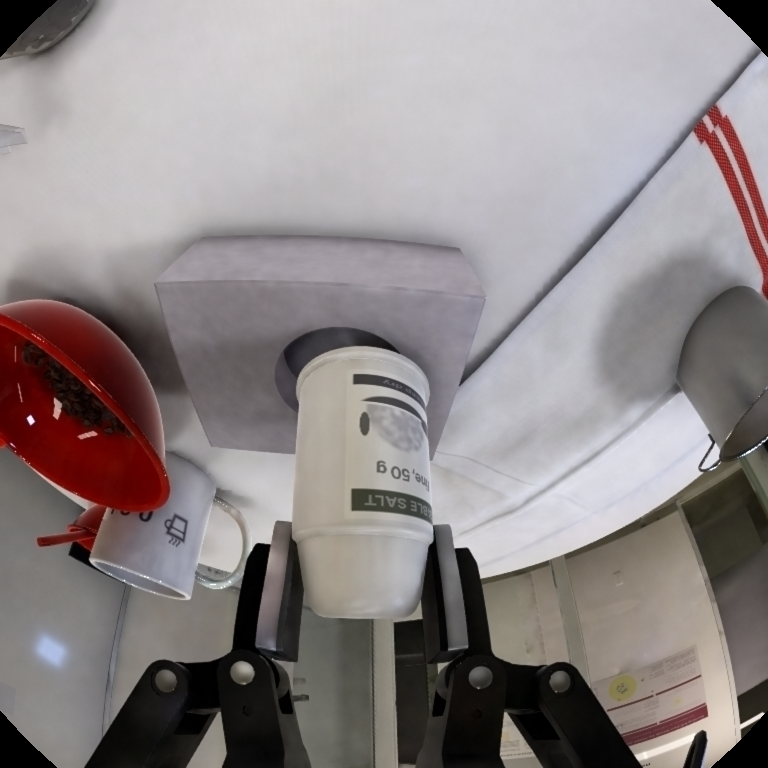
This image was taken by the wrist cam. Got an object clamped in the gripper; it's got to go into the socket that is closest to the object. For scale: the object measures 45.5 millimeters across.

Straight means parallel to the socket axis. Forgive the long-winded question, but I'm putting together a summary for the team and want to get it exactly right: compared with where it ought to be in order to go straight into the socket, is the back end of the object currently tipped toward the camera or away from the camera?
Away
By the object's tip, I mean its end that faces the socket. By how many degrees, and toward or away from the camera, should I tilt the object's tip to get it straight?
7.7 degrees, away from the camera.
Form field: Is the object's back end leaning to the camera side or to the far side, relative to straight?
The back end leans 7.7° to the far side.
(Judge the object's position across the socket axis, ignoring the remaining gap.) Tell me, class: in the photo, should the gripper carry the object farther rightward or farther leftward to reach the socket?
It should carry it farther leftward.
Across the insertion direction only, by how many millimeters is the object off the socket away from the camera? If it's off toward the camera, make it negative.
-3 mm
